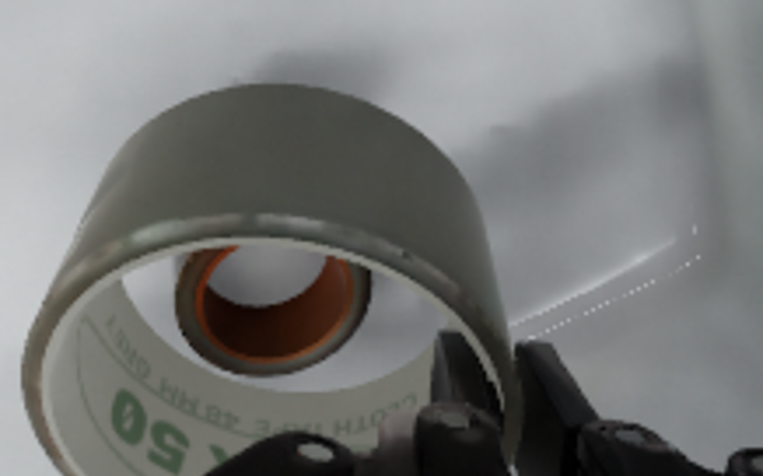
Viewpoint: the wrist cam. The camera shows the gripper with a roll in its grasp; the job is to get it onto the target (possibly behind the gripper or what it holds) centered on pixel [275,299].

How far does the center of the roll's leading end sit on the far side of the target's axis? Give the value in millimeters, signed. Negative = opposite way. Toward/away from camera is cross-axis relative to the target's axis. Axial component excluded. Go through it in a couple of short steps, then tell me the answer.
Leading end at (291, 265), target at (275, 299)
Gap along the axis ≈ 12.6 mm
Pushed straight on, it lands at (283, 238)
Its miss has a component of 56.6 px towards the camera
Scale that way ≈ 3.63 px/mm
Offset = 56.6 / 3.63 = 15.6 mm
So: -15.6
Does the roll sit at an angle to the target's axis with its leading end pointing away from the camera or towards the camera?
towards
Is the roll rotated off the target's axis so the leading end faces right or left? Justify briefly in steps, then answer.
Leading end at (291, 265)
30 mm back along its center line: (281, 357)
If it were straight, that would be at (313, 344)
The difference has a component of 34.6 px left
At about 5.27 px/mm, that's 34.6 / 5.27 = 6.6 mm
Its tail end leans asin(6.6 / 30) = 13° that way, so its leading end points right
So: right
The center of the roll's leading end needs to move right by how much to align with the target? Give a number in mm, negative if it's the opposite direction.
-5.4
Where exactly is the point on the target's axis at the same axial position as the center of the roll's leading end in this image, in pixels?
(282, 328)
